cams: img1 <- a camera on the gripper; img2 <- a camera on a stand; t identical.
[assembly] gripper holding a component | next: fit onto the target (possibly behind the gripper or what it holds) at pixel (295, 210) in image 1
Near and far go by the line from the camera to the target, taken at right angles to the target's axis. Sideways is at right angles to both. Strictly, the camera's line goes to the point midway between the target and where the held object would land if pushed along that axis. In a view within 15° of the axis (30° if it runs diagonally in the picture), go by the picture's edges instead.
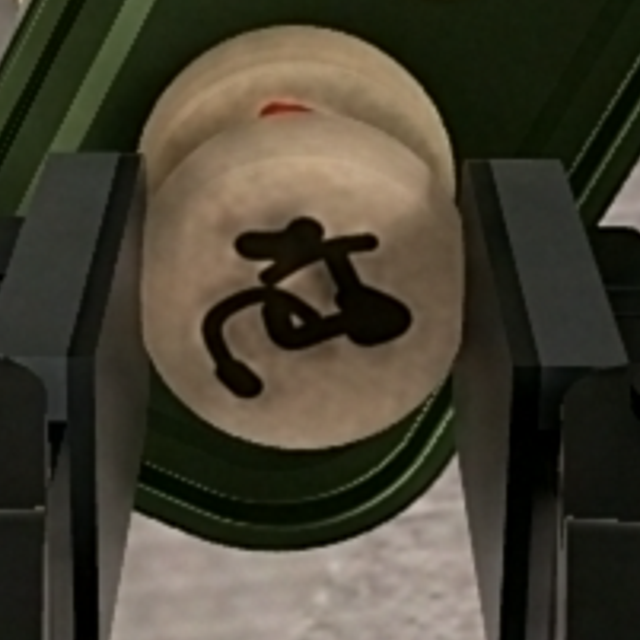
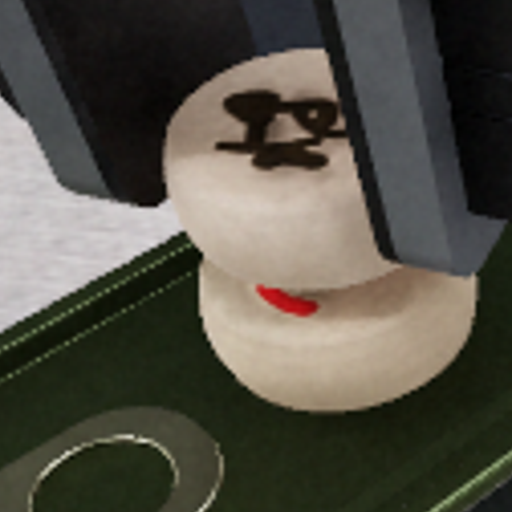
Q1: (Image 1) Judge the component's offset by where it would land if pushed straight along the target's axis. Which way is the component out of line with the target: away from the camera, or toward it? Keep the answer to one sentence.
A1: It is out of line away from the camera.

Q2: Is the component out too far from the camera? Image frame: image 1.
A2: Yes

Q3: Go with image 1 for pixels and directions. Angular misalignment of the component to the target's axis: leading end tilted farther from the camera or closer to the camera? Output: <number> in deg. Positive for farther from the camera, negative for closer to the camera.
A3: -1

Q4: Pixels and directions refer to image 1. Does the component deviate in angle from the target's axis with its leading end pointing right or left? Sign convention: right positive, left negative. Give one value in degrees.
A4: +1

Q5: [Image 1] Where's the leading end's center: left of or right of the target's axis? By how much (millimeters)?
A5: 0.3 mm right
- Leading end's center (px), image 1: (302, 250)
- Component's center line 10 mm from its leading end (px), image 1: (302, 312)
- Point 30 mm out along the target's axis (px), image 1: (305, 401)
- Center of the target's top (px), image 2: (328, 248)
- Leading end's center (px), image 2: (327, 210)
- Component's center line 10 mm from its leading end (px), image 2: (304, 118)
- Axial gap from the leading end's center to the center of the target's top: 2.7 mm
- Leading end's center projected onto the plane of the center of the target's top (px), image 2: (334, 233)
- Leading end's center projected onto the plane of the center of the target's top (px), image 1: (301, 235)
